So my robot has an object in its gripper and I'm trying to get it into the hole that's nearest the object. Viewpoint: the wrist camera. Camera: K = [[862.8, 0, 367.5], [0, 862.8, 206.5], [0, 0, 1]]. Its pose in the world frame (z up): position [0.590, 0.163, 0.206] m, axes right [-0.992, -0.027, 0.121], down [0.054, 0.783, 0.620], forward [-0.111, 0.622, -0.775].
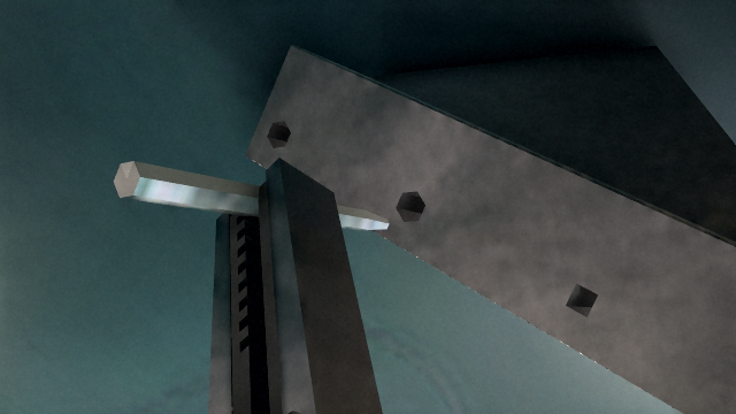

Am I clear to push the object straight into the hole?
Not yet. Shift the object 0.48 cm up in the image and 0.16 cm towards the camera. Then push it straight in.
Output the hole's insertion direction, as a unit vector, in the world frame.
[-0.65, 0.58, -0.49]
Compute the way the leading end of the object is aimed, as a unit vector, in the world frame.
[-0.65, 0.58, -0.49]
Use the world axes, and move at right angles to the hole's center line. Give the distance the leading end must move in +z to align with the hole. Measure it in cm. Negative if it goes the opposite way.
-0.17
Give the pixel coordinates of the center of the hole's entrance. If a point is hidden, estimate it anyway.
[410, 206]
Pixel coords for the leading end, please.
[384, 224]
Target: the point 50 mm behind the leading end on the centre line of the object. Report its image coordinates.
[211, 193]
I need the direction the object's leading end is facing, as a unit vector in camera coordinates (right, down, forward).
[0.57, 0.12, 0.81]
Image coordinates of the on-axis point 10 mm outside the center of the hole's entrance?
[384, 200]
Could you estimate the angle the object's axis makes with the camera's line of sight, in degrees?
34°
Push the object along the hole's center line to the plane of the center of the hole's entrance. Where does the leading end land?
[399, 227]
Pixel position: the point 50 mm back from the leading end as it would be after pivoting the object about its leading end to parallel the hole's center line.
[211, 191]
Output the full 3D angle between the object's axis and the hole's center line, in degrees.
0°
